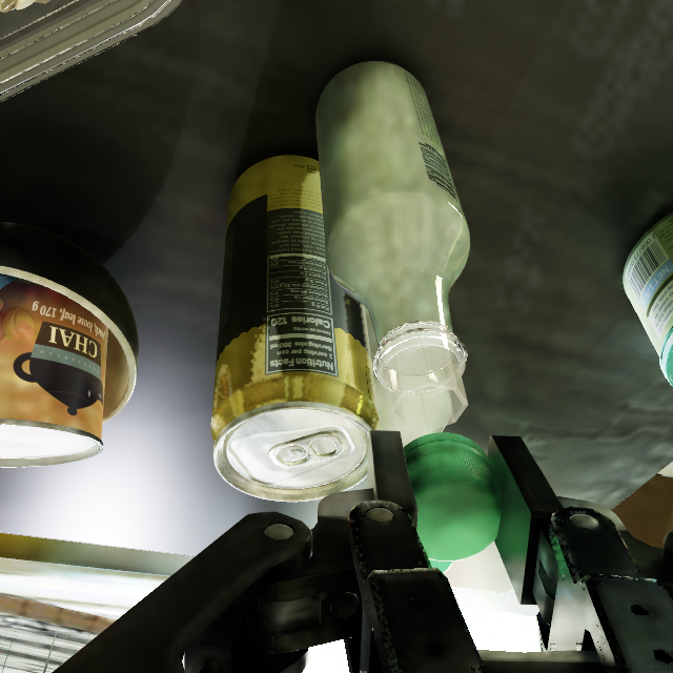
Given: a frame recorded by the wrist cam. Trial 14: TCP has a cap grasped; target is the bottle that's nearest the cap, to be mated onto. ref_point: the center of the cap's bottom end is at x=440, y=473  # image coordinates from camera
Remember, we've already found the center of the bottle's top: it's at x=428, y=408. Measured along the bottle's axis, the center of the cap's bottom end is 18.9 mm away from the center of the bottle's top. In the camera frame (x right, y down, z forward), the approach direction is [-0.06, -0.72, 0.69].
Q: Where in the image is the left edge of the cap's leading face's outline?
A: x=390, y=482
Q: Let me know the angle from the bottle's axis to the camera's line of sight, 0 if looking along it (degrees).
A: 53 degrees
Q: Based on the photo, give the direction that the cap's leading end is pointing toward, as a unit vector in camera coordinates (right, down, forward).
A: [0.01, -0.44, 0.90]
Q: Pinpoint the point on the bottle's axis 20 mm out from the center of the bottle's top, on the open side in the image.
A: x=441, y=472
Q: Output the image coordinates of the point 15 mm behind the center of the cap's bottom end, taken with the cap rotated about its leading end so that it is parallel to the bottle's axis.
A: x=450, y=527
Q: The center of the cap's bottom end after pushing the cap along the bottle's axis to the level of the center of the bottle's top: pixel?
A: x=428, y=413
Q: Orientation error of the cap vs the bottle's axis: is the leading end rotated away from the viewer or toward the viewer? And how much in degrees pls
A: Away, 20 degrees
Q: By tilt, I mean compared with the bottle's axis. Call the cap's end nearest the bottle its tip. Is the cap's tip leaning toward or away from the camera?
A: It's leaning away from the camera.
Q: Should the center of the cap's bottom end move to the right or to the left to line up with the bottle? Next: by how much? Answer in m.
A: Right, 0.0004 m
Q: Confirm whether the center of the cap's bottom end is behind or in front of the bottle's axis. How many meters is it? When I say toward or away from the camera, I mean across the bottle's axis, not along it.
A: Behind, 0.0023 m
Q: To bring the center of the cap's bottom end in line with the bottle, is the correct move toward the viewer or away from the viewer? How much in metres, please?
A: Toward, 0.0023 m
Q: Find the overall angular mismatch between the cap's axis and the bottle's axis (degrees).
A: 20 degrees
